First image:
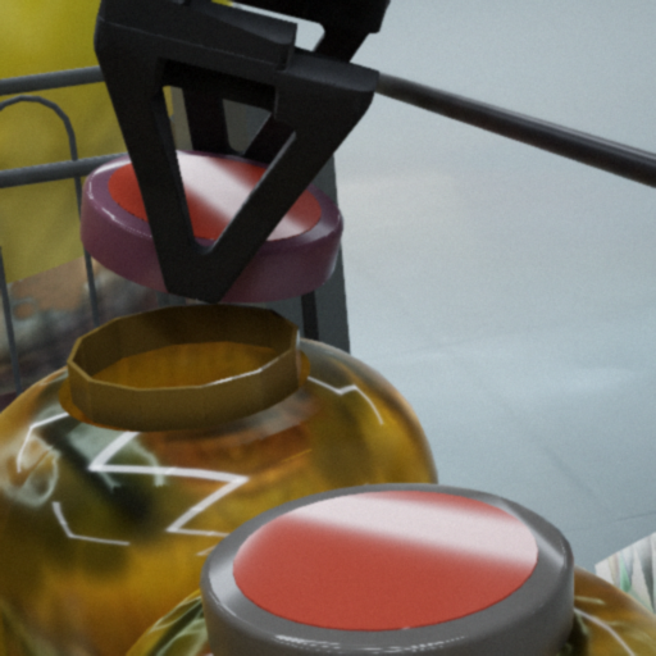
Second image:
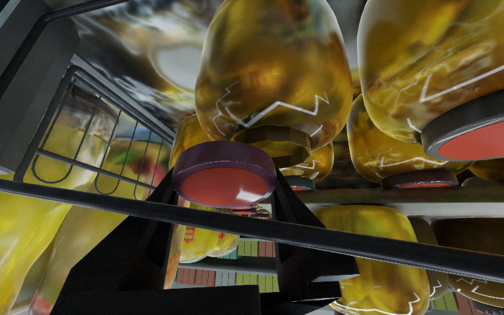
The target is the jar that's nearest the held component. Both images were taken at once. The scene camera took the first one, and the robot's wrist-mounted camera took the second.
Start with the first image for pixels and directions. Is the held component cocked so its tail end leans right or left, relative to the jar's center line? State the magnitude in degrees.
Right, 13°

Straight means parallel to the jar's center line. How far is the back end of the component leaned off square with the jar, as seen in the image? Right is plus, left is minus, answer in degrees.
13°

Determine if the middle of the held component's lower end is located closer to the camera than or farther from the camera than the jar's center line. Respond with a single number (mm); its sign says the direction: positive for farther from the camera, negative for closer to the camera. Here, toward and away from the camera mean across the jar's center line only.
33.5

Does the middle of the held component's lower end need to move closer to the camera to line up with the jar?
Yes

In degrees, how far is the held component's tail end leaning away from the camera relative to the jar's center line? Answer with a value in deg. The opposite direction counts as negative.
-6

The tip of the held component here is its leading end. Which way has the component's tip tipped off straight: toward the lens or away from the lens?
Away from the lens, by 6°.
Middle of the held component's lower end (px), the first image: (208, 245)
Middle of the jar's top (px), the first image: (183, 344)
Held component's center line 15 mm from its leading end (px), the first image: (215, 196)
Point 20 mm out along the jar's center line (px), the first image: (175, 273)
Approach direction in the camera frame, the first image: [0.07, 0.93, 0.36]
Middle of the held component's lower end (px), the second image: (226, 171)
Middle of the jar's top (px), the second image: (271, 157)
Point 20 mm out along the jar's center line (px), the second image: (271, 181)
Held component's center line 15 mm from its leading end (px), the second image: (225, 190)
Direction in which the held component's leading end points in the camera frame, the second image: [-0.05, -0.81, 0.58]
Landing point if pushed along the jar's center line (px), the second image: (228, 152)
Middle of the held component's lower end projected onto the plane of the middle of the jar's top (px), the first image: (213, 297)

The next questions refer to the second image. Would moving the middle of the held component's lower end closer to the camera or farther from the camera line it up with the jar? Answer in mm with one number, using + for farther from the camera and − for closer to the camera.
6.0
